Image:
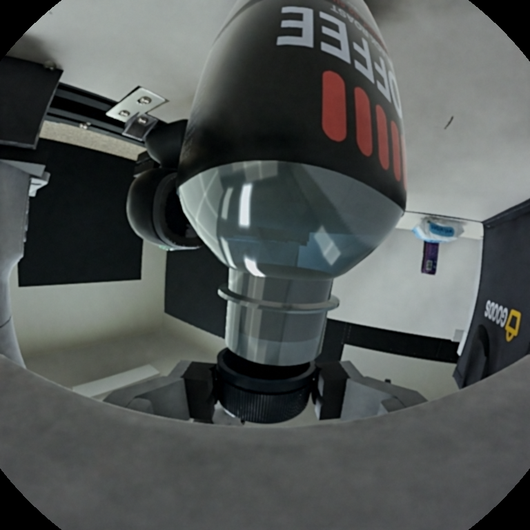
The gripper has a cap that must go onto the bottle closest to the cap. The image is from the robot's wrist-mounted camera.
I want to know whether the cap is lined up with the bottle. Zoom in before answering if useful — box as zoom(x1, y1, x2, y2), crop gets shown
zoom(180, 230, 370, 420)
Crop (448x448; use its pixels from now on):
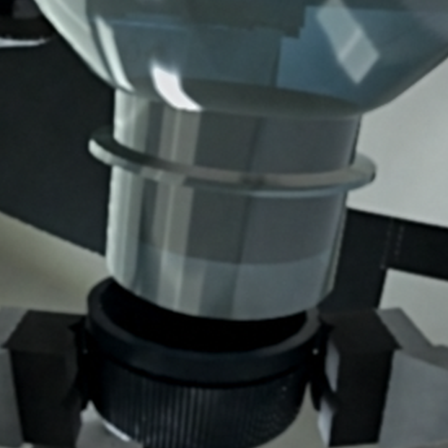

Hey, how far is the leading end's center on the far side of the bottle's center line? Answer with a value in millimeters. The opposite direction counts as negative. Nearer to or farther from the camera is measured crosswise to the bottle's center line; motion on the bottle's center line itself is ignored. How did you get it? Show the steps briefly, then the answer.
Leading end at [203, 303], bottle at [220, 264]
Gap along the axis ≈ 11.7 mm
Pushed straight on, it lands at [211, 240]
Its miss has a component of 23.1 px away from the camera
Scale that way ≈ 2.42 px/mm
Offset = 23.1 / 2.42 = 9.5 mm
=> 9.5

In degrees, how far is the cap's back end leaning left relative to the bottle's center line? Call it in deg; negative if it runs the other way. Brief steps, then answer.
Leading end at [203, 303]
10 mm back along its center line: [199, 353]
If it were straight, that would be at [197, 351]
The difference has a component of 1.6 px right
At about 5.78 px/mm, that's 1.6 / 5.78 = 0.3 mm
Its back end leans asin(0.3 / 10) = 2° that way, so its leading end points left
=> -2

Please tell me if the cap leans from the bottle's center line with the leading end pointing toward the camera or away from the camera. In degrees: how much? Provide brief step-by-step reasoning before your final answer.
Leading end at [203, 303]
10 mm back along its center line: [199, 353]
If it were straight, that would be at [197, 351]
The difference has a component of 2.0 px toward the camera
At about 3.0 px/mm, that's 2.0 / 3.0 = 0.7 mm
Its back end leans asin(0.7 / 10) = 4° that way, so its leading end points away from the camera
=> away, 4 deg

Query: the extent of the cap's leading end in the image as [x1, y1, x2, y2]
[86, 264, 320, 360]

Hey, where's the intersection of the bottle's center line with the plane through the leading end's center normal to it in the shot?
[211, 332]

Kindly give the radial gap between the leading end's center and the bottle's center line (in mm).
9.7 mm
